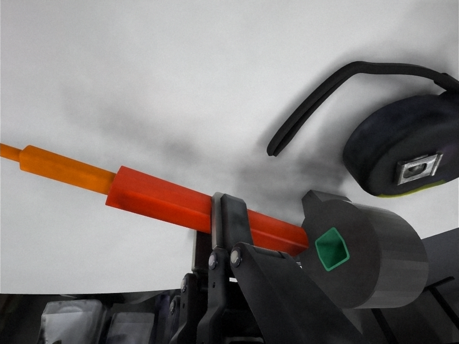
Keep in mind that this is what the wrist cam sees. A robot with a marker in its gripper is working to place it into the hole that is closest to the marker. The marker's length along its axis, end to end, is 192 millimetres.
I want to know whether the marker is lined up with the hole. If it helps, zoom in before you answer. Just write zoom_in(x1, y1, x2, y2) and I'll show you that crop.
zoom_in(230, 170, 380, 320)
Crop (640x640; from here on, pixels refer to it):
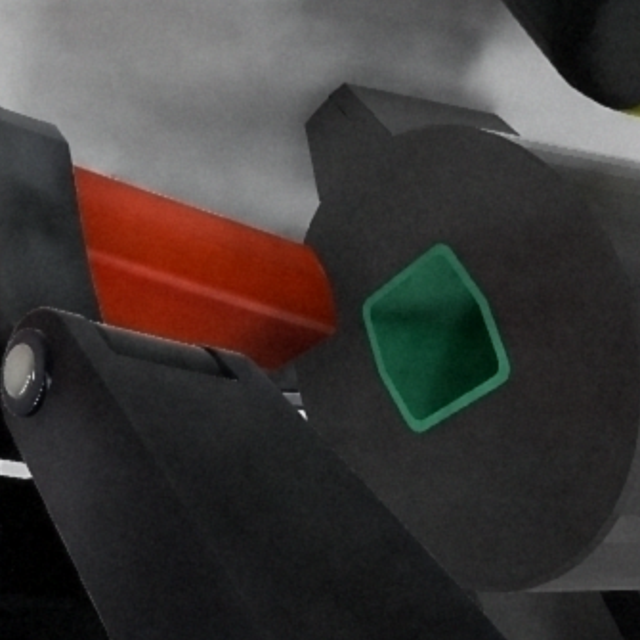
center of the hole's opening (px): (429, 336)
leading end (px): (290, 308)
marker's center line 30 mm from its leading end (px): (158, 266)
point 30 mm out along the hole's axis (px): (285, 322)
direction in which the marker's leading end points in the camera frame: [0.86, 0.35, 0.36]
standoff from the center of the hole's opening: 18.0 mm
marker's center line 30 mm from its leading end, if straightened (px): (145, 293)
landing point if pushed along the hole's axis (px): (370, 316)
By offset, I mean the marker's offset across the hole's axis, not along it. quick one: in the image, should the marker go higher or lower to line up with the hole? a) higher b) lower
b
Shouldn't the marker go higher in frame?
No
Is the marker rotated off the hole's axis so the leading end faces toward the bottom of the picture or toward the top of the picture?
down
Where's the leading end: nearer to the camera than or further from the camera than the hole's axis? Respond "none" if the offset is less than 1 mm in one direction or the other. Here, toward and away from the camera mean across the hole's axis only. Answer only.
further
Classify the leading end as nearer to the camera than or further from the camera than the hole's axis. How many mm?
further, 13.7 mm
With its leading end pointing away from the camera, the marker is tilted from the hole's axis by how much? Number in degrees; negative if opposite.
+6
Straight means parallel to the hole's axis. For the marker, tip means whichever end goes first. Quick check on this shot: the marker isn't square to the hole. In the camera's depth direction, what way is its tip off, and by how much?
Away from the camera, 6°
